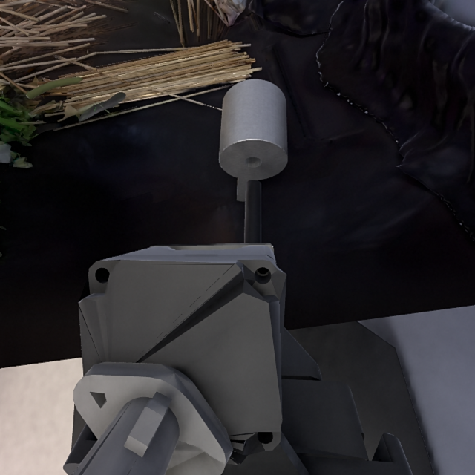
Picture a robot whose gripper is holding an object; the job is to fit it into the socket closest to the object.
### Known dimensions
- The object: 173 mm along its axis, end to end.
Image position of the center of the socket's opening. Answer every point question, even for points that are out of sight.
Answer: x=253, y=162
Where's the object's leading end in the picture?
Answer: x=253, y=184
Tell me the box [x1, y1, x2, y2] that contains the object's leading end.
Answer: [245, 179, 261, 188]
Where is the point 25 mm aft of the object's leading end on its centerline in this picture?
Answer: x=252, y=211
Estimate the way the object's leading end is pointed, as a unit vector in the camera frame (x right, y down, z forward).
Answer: [0.04, -0.92, 0.38]
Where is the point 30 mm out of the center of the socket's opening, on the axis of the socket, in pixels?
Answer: x=252, y=194
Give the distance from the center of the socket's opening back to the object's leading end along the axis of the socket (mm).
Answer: 20
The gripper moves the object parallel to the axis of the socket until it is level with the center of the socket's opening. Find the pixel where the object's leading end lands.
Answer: x=253, y=162
